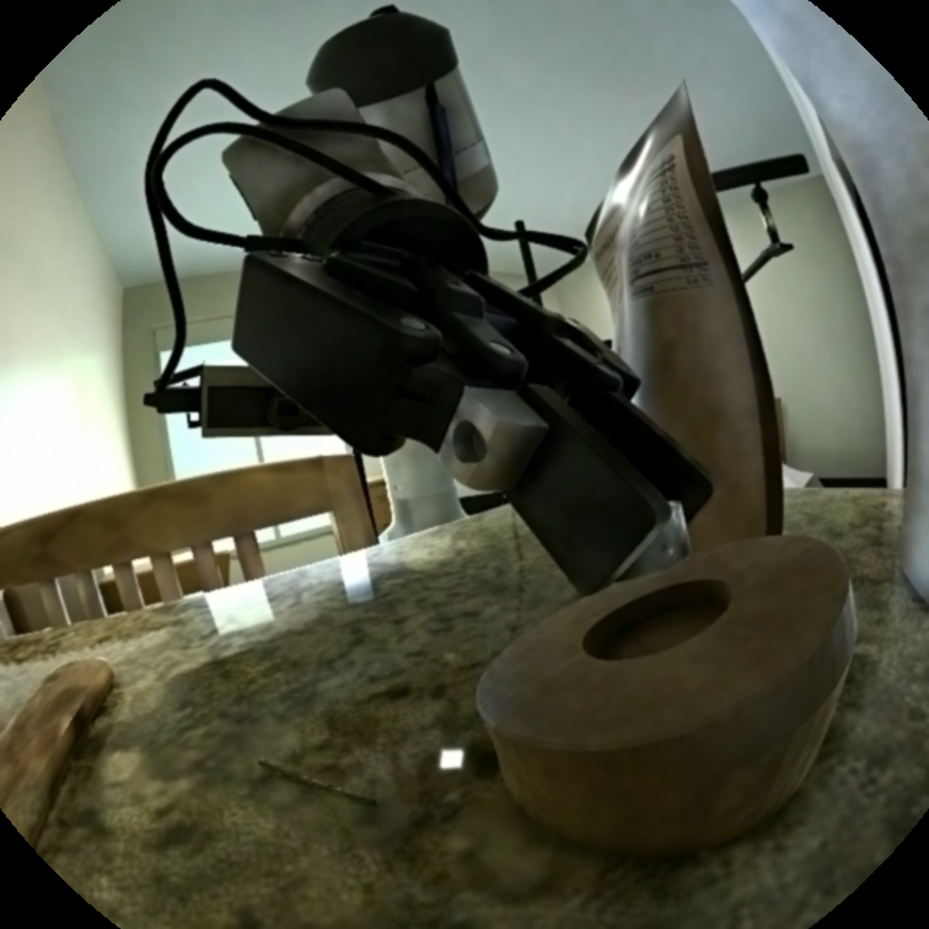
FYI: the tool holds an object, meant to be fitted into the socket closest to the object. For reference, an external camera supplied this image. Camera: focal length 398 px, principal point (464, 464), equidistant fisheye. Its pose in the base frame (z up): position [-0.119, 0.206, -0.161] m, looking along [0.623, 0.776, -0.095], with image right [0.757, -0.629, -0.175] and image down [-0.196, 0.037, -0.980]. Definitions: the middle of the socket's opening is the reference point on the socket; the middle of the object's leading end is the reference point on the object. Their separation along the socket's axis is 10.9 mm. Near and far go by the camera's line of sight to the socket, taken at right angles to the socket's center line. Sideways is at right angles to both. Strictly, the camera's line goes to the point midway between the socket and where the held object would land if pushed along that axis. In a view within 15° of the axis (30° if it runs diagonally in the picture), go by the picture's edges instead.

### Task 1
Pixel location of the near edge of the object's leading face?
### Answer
(632, 579)

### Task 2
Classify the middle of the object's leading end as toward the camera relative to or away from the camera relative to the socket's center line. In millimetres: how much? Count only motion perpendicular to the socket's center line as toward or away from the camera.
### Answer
away, 5.7 mm

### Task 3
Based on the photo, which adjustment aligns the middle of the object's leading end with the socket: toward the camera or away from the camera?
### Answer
toward

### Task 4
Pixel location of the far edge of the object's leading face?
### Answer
(625, 557)

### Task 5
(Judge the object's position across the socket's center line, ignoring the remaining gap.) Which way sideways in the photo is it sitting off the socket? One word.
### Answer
left

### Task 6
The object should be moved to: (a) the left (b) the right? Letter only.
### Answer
b

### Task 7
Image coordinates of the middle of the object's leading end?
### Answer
(628, 567)

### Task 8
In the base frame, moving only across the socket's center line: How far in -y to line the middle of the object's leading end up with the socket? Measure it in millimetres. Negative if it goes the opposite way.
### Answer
4.7

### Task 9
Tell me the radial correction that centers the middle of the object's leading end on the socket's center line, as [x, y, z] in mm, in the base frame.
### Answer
[-3.6, -4.7, 1.6]

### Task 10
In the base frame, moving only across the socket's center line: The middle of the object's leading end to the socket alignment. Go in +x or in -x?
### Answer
-x

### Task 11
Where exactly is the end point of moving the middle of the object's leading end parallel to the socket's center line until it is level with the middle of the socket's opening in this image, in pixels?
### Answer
(644, 611)

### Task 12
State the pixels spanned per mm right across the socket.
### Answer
4.8

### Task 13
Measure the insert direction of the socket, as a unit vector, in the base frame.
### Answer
[0.00, -0.32, -0.95]

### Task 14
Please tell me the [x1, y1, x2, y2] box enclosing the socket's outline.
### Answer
[581, 579, 732, 660]

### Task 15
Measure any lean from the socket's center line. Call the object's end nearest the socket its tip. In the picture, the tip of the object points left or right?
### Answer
left

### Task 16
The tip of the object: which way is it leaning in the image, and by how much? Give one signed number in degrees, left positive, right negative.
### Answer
9°

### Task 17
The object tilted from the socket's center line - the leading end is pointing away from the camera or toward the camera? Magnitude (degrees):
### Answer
toward, 4 deg

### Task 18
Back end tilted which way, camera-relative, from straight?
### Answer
Away from the camera.

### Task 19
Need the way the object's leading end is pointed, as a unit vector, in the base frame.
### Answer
[-0.13, -0.23, -0.96]

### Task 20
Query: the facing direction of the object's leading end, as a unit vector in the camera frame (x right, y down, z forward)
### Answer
[0.21, 0.96, -0.17]

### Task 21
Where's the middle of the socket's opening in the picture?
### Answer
(656, 616)
